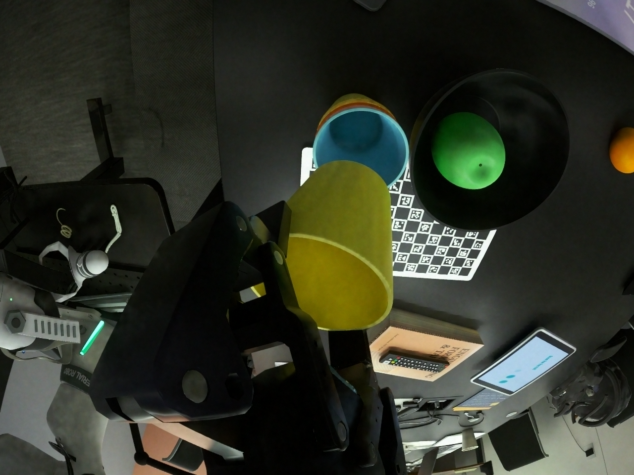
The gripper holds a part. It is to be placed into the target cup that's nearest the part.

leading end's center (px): (348, 196)
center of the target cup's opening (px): (361, 154)
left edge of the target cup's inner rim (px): (316, 160)
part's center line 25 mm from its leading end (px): (339, 219)
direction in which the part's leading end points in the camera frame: [0.29, -0.68, 0.68]
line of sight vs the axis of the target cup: 23°
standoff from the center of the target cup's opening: 47.6 mm
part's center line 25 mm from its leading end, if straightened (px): (349, 217)
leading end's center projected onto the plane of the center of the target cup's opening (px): (346, 167)
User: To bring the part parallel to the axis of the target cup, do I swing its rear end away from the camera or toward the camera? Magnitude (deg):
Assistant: 4° toward
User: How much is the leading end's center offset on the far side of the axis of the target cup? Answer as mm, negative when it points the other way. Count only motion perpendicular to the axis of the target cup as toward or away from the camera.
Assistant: 9.5
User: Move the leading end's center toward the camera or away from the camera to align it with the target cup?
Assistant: toward
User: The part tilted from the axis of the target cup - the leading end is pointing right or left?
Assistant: right
